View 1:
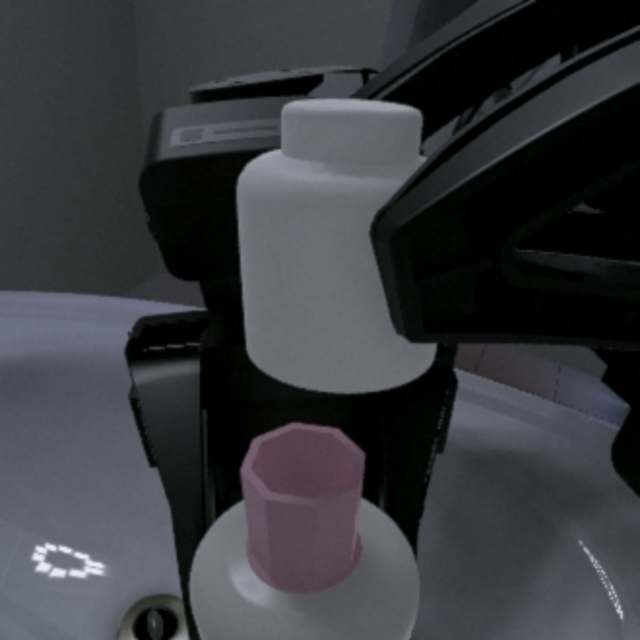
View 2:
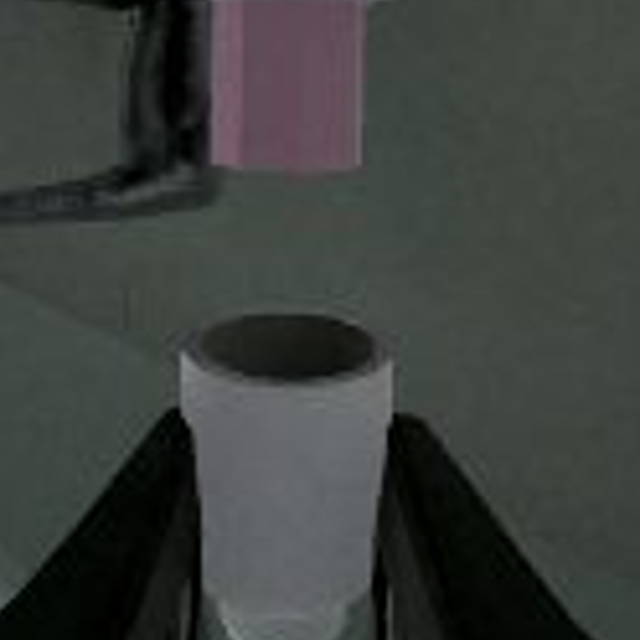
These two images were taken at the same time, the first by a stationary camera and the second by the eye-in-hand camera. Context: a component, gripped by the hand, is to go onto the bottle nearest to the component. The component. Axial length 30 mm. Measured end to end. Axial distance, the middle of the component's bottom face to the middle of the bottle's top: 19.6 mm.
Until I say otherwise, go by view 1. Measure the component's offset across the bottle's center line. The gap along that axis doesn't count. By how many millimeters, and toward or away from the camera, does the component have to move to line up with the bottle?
1 mm toward the camera.
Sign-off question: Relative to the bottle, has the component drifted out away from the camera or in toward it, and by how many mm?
Out away from the camera, 1 mm
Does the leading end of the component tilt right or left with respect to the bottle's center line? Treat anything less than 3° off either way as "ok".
ok
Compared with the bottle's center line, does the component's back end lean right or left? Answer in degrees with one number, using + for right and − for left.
-1
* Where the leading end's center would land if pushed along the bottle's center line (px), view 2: [290, 167]
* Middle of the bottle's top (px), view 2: [287, 161]
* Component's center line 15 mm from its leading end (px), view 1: [346, 228]
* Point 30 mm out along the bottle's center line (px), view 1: [307, 267]
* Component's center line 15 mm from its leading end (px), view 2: [285, 478]
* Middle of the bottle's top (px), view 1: [304, 461]
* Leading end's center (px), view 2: [287, 342]
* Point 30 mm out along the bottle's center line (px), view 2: [282, 418]
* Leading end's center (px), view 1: [341, 339]
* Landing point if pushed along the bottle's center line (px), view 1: [334, 455]
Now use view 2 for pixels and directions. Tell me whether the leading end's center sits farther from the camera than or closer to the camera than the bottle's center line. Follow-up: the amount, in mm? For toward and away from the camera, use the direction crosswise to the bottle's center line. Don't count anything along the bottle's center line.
5 mm closer
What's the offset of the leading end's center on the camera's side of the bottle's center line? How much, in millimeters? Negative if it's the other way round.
5
